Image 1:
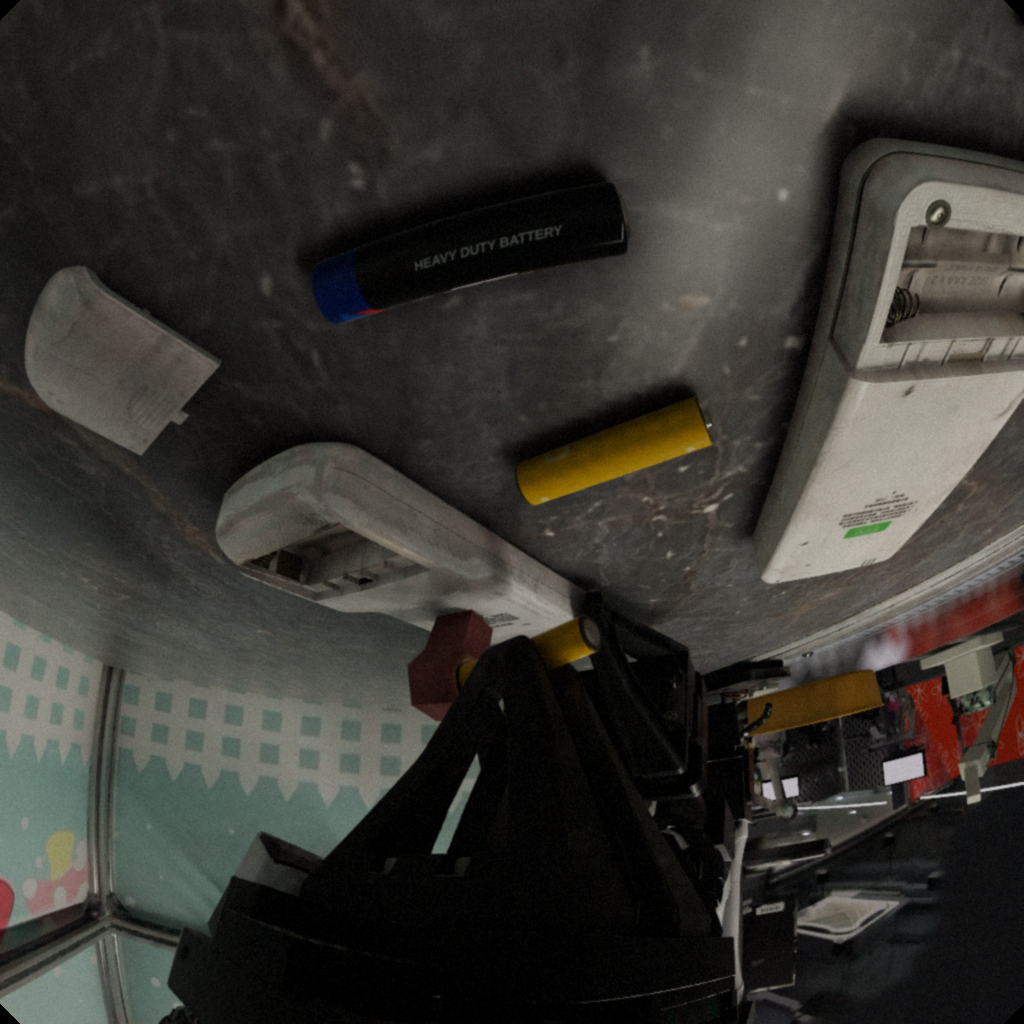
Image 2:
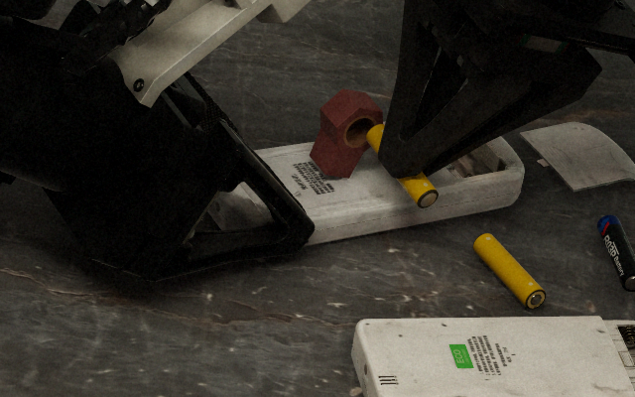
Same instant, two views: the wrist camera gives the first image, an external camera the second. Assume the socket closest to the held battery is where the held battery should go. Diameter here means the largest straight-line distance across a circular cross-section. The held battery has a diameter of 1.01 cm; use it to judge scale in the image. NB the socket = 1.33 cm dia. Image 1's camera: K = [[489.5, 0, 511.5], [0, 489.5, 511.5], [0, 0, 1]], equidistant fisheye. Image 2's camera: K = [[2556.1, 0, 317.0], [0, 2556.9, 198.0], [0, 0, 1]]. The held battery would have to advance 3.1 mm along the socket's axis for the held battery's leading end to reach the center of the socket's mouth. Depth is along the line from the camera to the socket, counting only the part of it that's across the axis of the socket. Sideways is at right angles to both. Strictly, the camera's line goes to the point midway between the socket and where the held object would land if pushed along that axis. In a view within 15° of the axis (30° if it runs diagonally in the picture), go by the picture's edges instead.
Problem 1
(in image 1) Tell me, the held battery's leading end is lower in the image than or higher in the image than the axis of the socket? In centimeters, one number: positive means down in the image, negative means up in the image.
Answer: 0.05
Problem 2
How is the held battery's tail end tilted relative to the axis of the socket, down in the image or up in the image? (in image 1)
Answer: up
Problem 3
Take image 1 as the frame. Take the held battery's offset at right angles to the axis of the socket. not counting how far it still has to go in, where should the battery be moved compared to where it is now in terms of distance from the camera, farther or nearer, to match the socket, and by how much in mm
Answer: farther, 5.1 mm
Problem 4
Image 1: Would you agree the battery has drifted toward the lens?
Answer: Yes
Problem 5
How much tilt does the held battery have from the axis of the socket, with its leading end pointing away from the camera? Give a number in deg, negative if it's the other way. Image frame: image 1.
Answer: 2.8
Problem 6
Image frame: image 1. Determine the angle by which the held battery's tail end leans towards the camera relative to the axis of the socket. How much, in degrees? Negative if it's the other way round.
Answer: 2.8
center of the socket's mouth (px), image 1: (469, 679)
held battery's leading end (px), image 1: (467, 681)
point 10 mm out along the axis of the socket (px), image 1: (495, 676)
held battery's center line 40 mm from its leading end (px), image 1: (582, 636)
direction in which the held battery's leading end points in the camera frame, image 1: [-0.78, 0.46, 0.43]
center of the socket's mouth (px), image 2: (360, 131)
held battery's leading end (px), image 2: (374, 130)
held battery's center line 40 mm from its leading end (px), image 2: (424, 195)
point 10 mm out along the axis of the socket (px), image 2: (371, 144)
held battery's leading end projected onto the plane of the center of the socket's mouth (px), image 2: (371, 126)
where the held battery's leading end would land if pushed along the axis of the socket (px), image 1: (459, 682)
